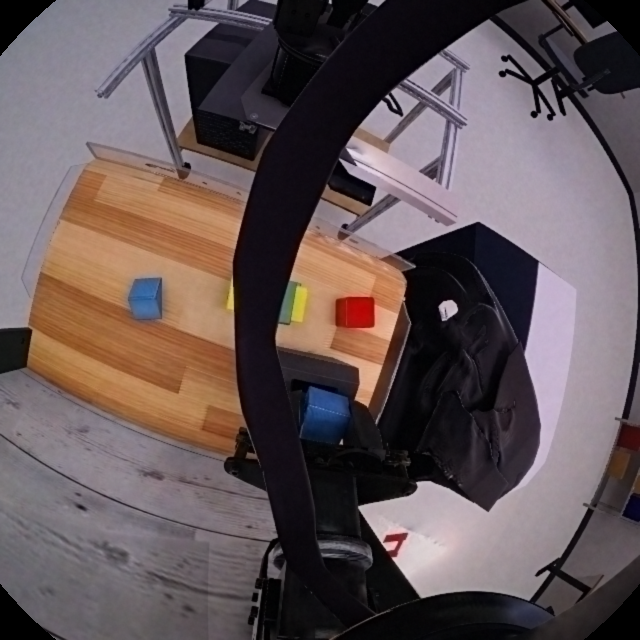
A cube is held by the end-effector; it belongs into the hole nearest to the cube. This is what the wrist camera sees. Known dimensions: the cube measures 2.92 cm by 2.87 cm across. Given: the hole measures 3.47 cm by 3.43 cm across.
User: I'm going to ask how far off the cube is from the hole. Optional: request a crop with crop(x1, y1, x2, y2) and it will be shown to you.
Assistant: crop(250, 330, 390, 470)
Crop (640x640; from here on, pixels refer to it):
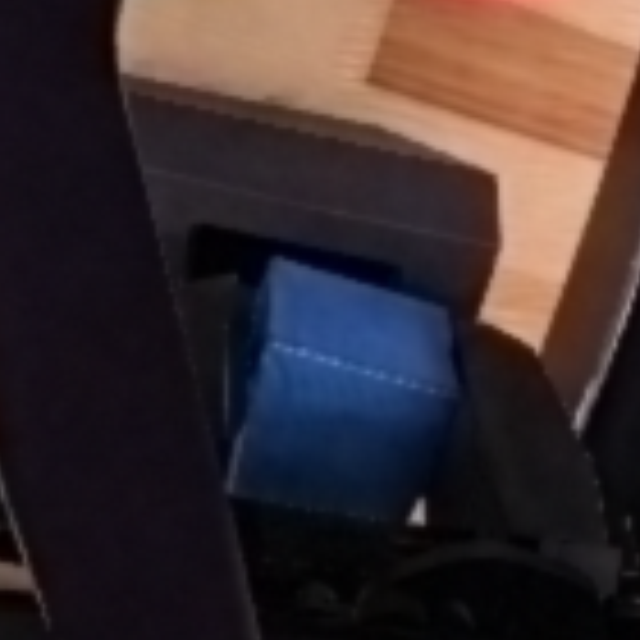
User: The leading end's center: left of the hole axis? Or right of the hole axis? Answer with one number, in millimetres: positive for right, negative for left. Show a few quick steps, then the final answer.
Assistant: Leading end at (330, 356), hole at (278, 329)
Gap along the axis ≈ 8.0 mm
Pushed straight in, it lands at (334, 328)
Its miss has a component of 55.4 px right
Scale that way ≈ 6.07 px/mm
Offset = 55.4 / 6.07 = 9.1 mm
So: +9.1
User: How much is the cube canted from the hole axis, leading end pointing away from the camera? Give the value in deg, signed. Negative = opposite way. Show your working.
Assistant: Leading end at (330, 356)
30 mm back along its center line: (334, 452)
If it were straight, that would be at (312, 477)
The difference has a component of 25.8 px towards the camera
At about 5.36 px/mm, that's 25.8 / 5.36 = 4.8 mm
Its back end leans asin(4.8 / 30) = 9° that way, so its leading end points away from the camera
So: +9
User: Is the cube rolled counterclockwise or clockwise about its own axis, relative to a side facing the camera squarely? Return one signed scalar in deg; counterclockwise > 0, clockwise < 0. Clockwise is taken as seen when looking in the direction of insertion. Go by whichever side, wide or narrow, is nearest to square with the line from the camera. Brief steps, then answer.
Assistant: Across its leading end, its midline runs from (243, 329) to (415, 381)
Square to the camera, that would run from (239, 359) to (421, 351)
So it's rolled about 22° clockwise
So: -22
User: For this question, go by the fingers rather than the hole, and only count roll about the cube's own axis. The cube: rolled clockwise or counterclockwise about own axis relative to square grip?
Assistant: Clockwise
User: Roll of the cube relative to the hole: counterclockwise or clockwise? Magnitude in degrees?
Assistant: 8° clockwise
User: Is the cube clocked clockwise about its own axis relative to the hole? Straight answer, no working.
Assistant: Yes
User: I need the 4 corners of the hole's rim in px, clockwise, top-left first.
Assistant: (191, 219), (404, 266), (358, 428), (161, 384)
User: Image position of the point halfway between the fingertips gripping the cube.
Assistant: (342, 362)
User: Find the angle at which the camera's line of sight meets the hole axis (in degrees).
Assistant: 35
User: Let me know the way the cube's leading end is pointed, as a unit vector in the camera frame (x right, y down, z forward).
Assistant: [-0.01, -0.16, 0.99]
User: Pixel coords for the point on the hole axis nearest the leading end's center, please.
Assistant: (272, 356)
